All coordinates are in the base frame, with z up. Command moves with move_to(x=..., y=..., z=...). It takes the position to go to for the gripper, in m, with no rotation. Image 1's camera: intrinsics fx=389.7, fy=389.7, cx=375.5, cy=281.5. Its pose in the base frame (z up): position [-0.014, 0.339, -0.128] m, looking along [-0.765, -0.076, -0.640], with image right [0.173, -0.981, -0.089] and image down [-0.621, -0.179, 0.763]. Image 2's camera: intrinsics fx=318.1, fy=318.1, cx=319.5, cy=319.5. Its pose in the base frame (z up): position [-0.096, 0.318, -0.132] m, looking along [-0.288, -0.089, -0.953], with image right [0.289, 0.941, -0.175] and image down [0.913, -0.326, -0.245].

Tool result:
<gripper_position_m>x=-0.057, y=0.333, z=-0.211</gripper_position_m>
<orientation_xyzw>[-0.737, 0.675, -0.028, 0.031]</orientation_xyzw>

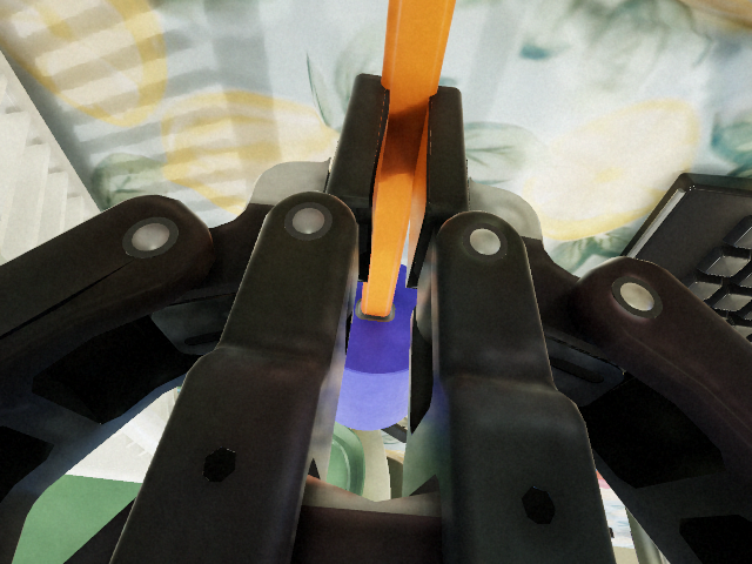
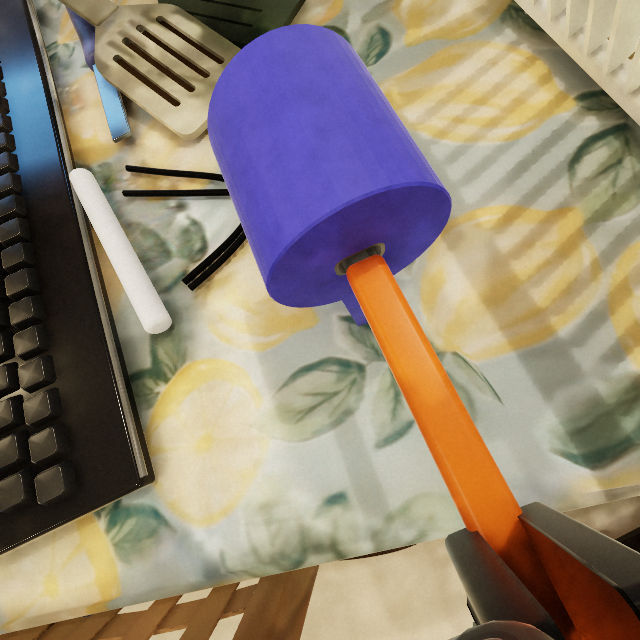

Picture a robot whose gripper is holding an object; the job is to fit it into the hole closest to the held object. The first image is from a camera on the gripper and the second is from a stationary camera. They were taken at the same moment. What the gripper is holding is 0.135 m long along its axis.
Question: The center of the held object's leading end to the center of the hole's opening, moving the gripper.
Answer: move_to(x=-0.059, y=0.333, z=-0.213)
